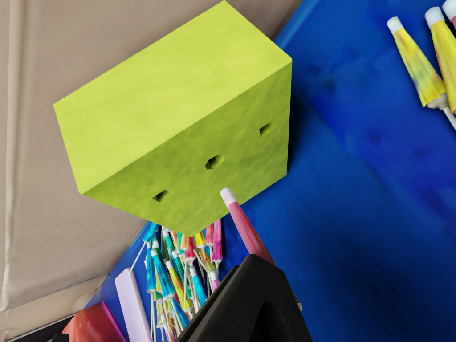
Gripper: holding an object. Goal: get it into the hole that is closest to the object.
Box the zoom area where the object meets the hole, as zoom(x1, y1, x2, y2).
zoom(160, 110, 300, 250)
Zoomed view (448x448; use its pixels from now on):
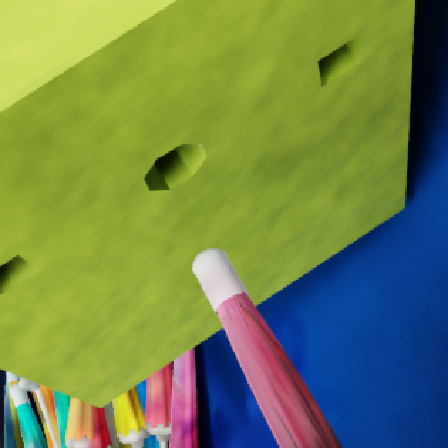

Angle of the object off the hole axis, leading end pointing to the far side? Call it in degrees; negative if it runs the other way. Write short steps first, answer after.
Leading end at (205, 254)
20 mm back along its center line: (274, 380)
If it were straight, that would be at (283, 377)
The difference has a component of 1.7 px to the near side
At about 1.7 px/mm, that's 1.7 / 1.7 = 1.0 mm
Its tail end leans asin(1.0 / 20) = 3° that way, so its leading end points to the far side
Answer: 3

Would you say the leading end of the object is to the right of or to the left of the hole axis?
left

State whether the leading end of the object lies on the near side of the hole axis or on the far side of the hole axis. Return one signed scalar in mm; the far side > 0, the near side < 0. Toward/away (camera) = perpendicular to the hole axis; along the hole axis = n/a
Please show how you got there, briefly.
Leading end at (205, 254), hole at (175, 167)
Gap along the axis ≈ 10.2 mm
Pushed straight in, it lands at (170, 199)
Its miss has a component of 23.7 px to the far side
Scale that way ≈ 3.39 px/mm
Offset = 23.7 / 3.39 = 7.0 mm
Answer: 7.0

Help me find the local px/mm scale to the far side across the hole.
3.6

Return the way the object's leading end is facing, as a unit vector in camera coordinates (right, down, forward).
[-0.44, -0.76, 0.48]
